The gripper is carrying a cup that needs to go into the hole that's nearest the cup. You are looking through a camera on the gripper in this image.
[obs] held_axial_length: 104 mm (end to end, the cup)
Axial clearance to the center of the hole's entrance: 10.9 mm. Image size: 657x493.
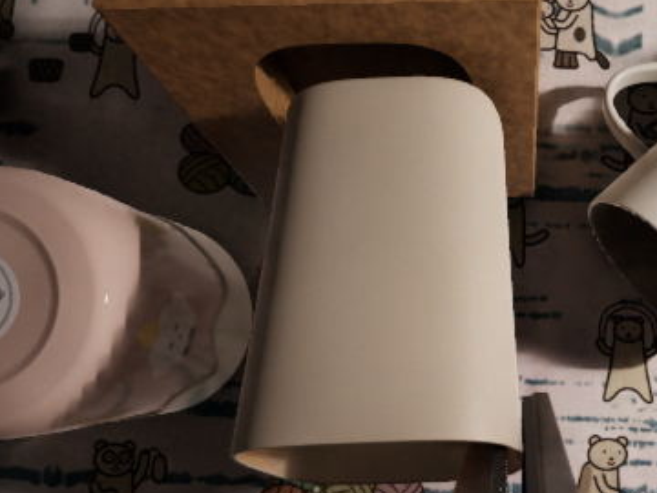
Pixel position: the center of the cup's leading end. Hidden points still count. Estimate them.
[404, 149]
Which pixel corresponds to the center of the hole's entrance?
[377, 119]
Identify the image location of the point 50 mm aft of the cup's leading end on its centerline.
[399, 284]
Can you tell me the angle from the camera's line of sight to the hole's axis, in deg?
54.4 degrees
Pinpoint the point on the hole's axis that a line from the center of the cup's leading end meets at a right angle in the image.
[376, 148]
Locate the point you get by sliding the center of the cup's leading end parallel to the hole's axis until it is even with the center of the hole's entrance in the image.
[405, 121]
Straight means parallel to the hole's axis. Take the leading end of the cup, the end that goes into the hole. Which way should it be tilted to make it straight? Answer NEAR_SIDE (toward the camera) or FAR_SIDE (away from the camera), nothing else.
NEAR_SIDE
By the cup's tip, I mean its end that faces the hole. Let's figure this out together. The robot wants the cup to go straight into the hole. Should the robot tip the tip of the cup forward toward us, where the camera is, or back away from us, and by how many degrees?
Forward toward us, 5.5 degrees.
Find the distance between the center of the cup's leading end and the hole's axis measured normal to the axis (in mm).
9 mm
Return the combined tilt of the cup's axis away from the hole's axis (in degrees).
5.5 degrees
